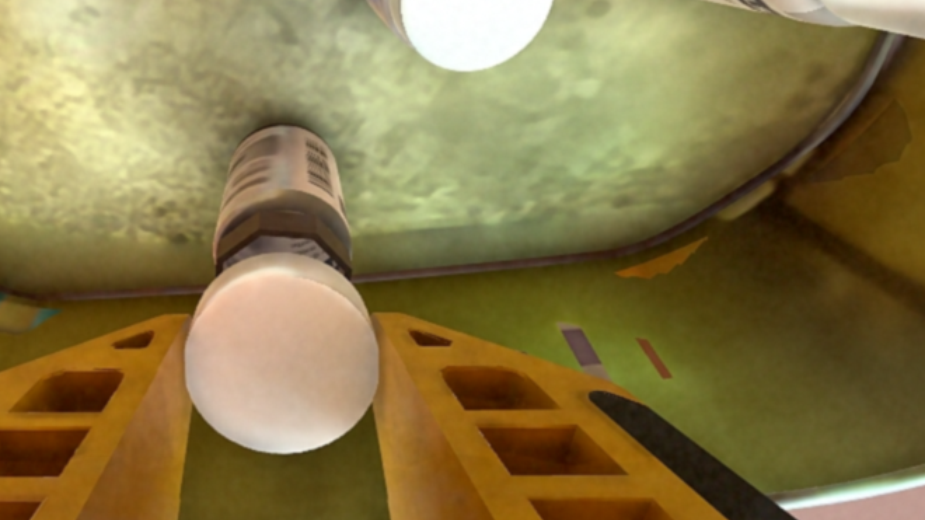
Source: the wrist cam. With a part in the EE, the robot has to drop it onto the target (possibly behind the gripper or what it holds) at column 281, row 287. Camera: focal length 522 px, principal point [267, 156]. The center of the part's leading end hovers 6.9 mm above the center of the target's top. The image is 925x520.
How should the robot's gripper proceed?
Swing the part's tail end 14 deg farther from the camera, pivoting on its leading end. Shift the part 5.7 mm closer to the camera. Then slide it straight on.

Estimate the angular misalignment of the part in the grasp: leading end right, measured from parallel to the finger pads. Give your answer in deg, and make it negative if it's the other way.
0
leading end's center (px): [281, 335]
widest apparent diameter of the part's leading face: 178 px
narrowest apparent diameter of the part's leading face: 162 px
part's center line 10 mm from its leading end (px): [281, 367]
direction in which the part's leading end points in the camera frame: [0.02, -0.19, 0.98]
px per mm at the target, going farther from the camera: 4.1
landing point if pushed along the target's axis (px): [281, 310]
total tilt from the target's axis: 14 deg
